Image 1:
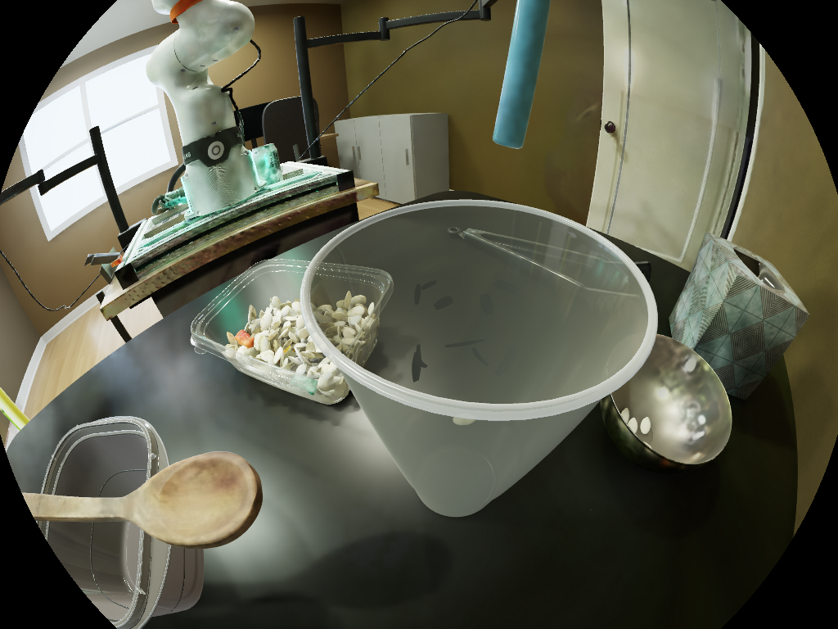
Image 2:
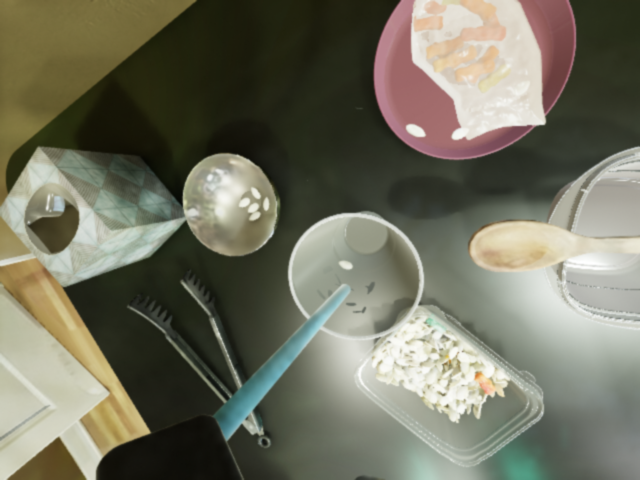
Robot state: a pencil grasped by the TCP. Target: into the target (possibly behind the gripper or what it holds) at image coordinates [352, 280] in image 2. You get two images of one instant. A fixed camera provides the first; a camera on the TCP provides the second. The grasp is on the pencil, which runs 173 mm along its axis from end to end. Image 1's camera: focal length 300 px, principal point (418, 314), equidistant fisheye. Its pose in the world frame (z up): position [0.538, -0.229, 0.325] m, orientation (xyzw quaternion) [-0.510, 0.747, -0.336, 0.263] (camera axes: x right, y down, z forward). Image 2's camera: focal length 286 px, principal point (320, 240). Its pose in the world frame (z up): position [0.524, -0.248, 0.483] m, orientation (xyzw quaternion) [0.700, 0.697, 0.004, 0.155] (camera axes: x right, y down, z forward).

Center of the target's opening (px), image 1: (484, 254)
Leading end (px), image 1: (506, 146)
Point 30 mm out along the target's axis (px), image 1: (489, 142)
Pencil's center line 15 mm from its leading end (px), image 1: (520, 82)
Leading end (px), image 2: (345, 288)
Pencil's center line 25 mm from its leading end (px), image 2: (333, 302)
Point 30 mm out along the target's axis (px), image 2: (347, 297)
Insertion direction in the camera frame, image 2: [0.21, -0.22, 0.95]
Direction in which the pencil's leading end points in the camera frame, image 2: [0.36, -0.15, 0.92]
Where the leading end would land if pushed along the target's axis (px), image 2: (350, 272)
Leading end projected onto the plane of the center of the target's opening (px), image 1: (498, 263)
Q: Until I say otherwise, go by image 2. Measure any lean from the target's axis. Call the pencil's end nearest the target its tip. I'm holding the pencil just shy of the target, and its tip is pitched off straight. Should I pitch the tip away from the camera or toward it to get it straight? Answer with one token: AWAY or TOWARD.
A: TOWARD
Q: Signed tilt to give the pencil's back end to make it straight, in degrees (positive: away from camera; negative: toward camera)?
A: +2°
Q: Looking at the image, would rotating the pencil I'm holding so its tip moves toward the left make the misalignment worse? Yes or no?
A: No
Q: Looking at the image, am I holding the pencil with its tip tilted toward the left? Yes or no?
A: No
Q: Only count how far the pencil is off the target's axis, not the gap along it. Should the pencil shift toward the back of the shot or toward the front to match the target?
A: Toward the back
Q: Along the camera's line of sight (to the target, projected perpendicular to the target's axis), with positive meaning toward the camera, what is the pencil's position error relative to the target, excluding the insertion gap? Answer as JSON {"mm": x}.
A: {"mm": 5.0}
